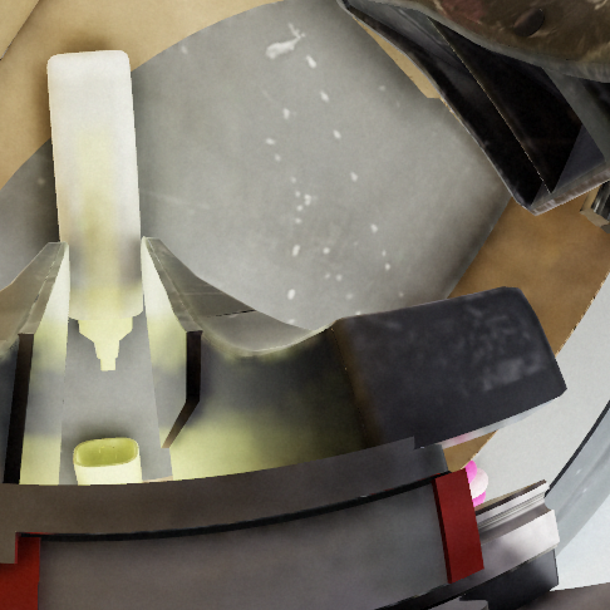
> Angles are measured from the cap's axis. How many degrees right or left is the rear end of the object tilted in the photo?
4.5° right.
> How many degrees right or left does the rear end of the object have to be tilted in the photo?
4.5° left.
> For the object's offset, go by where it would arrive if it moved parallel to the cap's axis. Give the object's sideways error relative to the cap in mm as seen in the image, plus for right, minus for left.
+5.3 mm
